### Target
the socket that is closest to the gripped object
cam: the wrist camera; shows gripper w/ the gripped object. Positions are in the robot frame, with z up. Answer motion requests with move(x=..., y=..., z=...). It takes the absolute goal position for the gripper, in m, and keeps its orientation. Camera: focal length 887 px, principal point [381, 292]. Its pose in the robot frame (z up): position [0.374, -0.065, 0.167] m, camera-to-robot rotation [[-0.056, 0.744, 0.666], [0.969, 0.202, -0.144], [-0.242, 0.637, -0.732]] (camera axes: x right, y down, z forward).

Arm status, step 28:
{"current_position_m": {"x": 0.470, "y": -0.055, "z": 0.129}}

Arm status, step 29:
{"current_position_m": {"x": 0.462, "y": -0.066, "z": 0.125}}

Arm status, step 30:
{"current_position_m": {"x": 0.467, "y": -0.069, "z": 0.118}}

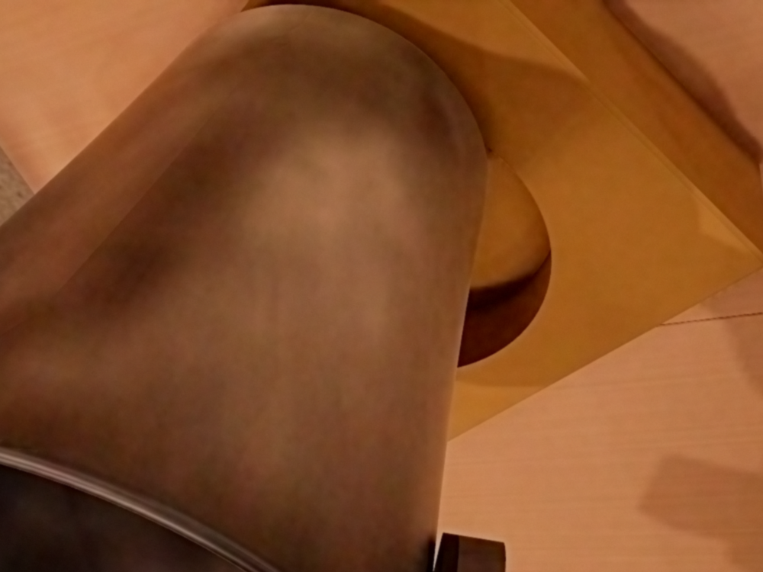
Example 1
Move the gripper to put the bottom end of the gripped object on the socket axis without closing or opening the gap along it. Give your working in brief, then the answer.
Now at {"x": 0.467, "y": -0.069, "z": 0.118}
Move by {"x": 0.022, "y": 0.011, "z": 0.000}
x: 0.467 + 0.022 = 0.489
y: -0.069 + 0.011 = -0.058
z: 0.118 + 0.000 = 0.118
Answer: move(x=0.489, y=-0.058, z=0.118)
